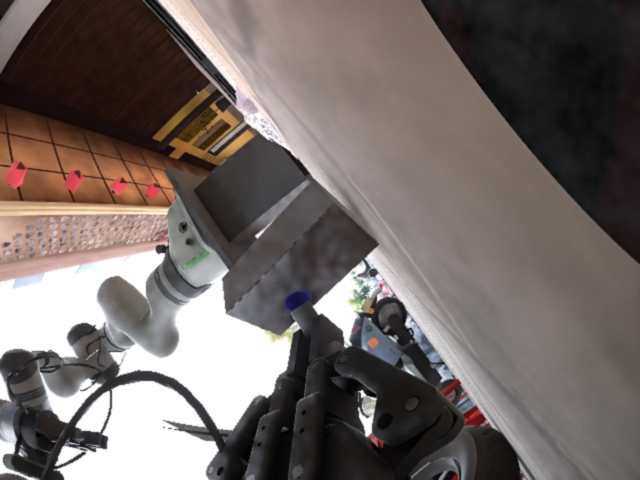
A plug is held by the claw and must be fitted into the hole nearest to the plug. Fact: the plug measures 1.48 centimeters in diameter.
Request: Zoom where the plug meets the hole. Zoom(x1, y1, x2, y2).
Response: zoom(240, 250, 340, 350)
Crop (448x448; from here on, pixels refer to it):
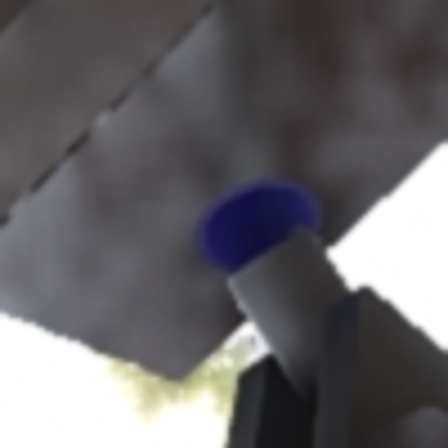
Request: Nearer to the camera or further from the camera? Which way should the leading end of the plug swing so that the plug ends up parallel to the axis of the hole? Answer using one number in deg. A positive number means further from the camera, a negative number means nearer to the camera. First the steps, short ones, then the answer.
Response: If it were straight, the plug would be seen about 49° from end-on
It's seen about 82° from end-on
Its rear end leans 82 - 49 = 33° further from the camera, so its leading end points nearer to the camera
Answer: 33
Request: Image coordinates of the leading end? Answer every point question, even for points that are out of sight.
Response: (266, 249)
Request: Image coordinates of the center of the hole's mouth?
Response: (259, 227)
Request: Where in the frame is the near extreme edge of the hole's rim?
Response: (245, 191)
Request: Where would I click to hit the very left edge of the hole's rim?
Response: (206, 247)
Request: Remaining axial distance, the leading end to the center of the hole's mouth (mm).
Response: 3.0 mm
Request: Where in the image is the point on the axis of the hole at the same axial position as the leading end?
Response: (264, 242)
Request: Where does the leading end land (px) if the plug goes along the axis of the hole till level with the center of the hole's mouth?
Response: (260, 235)
